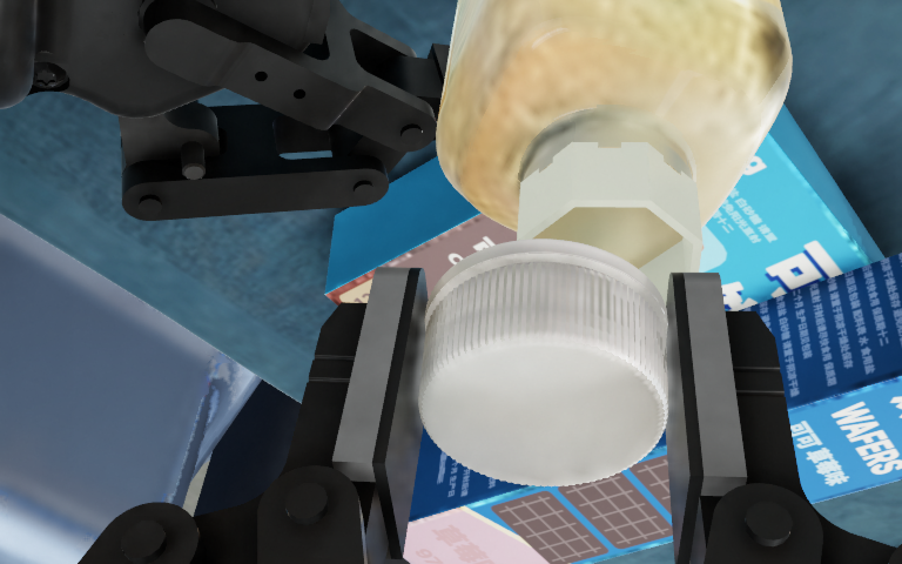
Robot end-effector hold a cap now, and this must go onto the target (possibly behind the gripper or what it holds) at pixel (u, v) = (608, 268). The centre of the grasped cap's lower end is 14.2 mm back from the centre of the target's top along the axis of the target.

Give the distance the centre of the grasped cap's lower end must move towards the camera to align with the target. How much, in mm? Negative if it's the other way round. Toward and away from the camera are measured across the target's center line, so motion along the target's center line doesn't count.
-2
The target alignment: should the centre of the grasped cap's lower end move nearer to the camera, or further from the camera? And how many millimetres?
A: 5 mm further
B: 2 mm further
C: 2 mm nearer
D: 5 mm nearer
B
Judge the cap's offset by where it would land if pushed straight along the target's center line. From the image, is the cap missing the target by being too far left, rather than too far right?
Yes
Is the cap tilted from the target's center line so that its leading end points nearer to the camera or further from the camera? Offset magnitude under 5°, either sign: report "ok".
ok
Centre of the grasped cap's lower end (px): (545, 325)
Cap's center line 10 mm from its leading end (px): (543, 376)
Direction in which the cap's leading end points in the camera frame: [0.09, -0.71, 0.69]
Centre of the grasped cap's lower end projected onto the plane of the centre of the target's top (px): (547, 261)
